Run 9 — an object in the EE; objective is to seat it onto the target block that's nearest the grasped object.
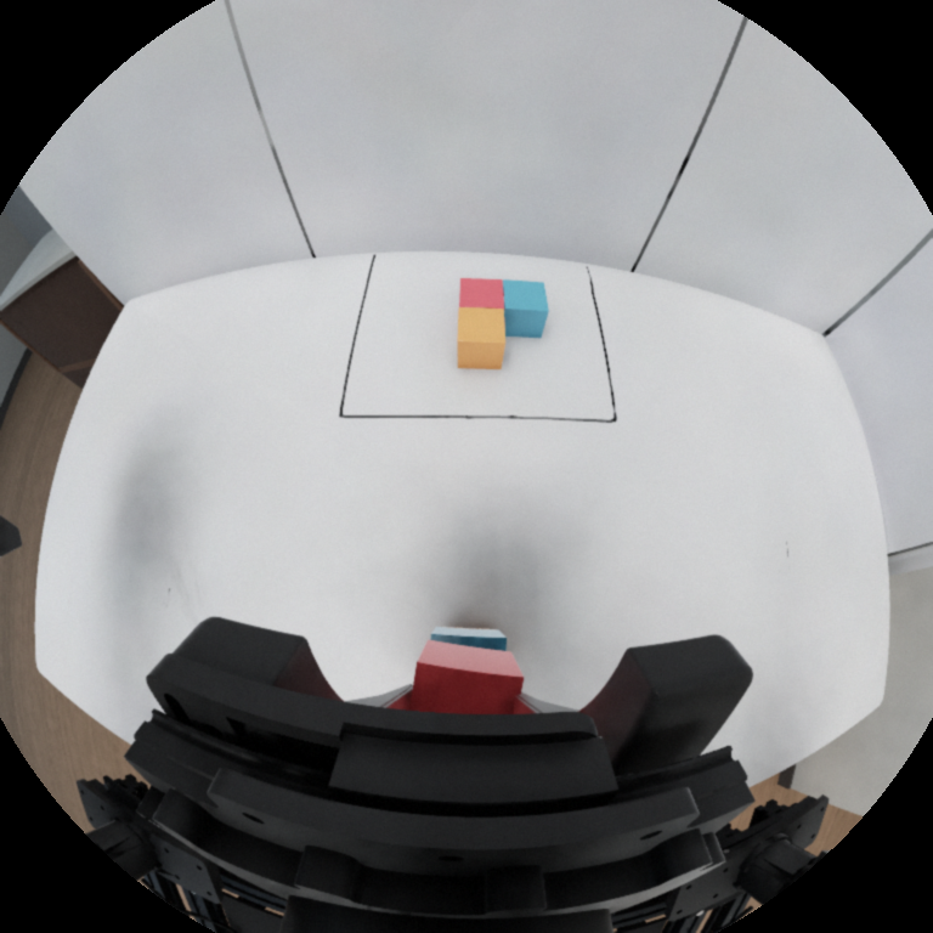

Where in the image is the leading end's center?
(462, 684)

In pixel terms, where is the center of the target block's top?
(466, 672)

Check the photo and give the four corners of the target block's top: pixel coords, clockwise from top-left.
(430, 633), (507, 637), (502, 708), (426, 704)

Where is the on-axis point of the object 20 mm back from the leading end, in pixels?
(462, 699)

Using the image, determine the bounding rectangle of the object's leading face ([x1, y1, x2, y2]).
[415, 639, 511, 724]

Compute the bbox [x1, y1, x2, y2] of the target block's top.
[426, 633, 507, 708]

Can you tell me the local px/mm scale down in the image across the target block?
1.8

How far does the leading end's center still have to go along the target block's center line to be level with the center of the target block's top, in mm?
Hard to tell when looking along the axis: probably 2 to 24 mm. A look from the side would help.

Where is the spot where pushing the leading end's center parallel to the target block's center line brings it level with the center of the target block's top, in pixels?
(462, 675)

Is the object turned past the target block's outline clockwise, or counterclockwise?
clockwise

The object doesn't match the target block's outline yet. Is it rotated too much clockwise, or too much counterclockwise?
It's rotated too much clockwise.

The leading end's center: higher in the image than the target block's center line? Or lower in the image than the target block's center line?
lower

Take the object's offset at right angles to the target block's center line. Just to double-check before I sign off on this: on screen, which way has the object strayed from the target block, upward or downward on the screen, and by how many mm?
Downward, 2.0 mm

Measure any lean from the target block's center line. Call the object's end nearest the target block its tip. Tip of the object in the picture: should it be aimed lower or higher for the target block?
lower

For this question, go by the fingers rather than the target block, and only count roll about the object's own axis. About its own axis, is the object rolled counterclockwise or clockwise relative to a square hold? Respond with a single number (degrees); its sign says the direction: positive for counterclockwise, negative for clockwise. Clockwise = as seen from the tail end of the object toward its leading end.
-7

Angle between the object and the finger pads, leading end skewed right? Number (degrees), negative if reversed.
0

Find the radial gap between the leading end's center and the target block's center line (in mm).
2.9
